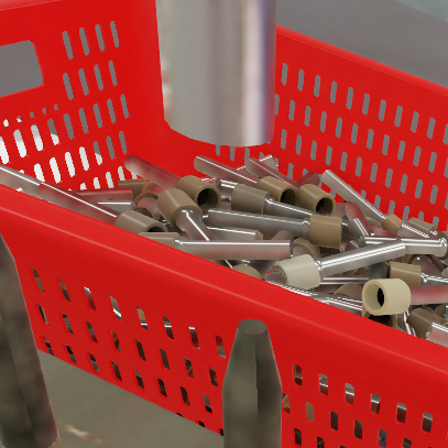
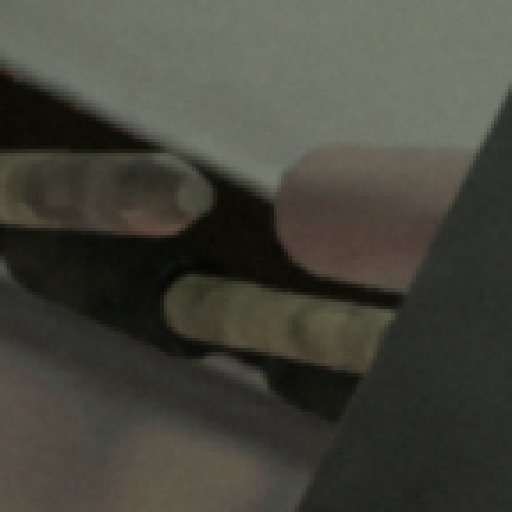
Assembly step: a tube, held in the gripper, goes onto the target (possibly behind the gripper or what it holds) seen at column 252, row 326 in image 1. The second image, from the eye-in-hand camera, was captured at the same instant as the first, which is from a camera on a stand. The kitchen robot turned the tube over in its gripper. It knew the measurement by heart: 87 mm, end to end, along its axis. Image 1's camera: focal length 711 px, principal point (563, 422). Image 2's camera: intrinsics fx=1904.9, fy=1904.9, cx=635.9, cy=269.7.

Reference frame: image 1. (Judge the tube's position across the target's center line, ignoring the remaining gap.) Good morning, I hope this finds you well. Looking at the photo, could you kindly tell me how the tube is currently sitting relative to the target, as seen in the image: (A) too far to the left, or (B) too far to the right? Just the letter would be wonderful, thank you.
A
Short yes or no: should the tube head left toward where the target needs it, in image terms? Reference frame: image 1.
No
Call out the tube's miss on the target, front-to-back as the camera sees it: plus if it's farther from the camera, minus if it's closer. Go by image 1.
+2 mm
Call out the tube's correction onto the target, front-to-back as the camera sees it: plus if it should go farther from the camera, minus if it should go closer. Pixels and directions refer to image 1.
-2 mm
